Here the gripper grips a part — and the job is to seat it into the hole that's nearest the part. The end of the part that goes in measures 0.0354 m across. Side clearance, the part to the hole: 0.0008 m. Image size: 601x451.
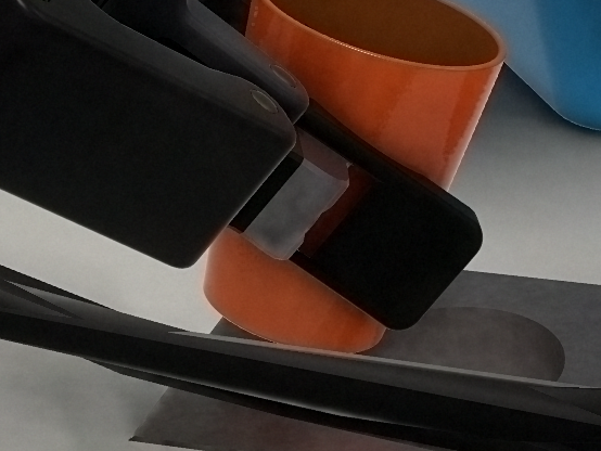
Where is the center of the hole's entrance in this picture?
[450, 364]
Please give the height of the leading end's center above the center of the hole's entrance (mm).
9.2
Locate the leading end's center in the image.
[291, 312]
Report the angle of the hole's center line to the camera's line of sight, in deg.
59
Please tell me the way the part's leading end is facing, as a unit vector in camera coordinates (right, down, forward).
[-0.25, 0.89, 0.38]
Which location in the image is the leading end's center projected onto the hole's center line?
[446, 314]
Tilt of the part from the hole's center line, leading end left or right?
left
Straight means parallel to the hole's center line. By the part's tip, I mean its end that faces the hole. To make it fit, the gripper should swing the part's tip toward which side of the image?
Right
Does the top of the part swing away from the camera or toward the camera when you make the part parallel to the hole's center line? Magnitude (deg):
7 degrees toward
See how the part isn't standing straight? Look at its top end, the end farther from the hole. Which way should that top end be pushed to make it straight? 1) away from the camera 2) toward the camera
2
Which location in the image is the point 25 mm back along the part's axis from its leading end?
[333, 173]
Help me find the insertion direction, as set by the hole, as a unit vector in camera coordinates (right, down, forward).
[0.11, 0.87, 0.49]
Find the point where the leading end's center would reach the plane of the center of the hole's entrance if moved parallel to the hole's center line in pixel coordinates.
[296, 361]
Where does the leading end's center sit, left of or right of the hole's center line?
left
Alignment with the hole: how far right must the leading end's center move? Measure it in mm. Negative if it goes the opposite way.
24.8
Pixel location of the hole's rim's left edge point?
[336, 374]
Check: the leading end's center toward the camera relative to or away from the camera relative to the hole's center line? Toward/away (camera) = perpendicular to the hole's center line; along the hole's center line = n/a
away
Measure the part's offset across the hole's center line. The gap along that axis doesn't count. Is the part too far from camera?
Yes
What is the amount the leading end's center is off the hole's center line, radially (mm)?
25.4
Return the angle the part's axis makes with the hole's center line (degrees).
22
